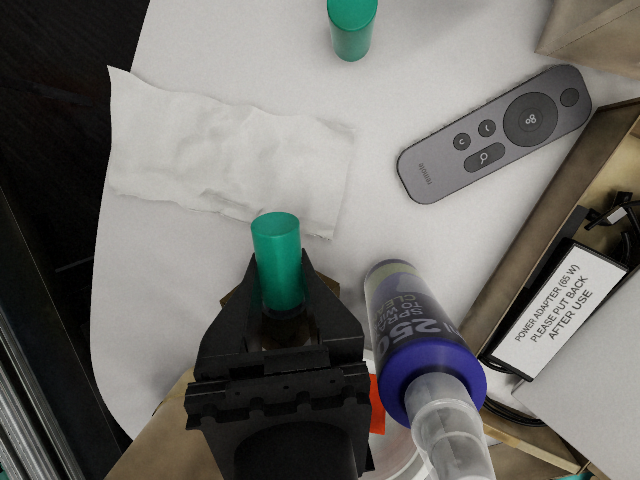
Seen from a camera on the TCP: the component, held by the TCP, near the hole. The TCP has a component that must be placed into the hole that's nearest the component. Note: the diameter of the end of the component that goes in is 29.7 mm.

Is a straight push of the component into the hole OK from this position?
Not yet. Tilt the component's tail end 8° to the near side, pivoting on its leading end. Then push it straight in.
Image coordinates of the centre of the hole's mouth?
(283, 298)
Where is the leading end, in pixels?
(283, 295)
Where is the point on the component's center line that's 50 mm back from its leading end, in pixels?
(276, 236)
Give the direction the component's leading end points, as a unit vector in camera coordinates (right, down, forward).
[0.03, 0.83, 0.56]
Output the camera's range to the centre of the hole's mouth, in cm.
23.6 cm
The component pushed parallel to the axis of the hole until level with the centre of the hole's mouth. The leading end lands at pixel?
(284, 299)
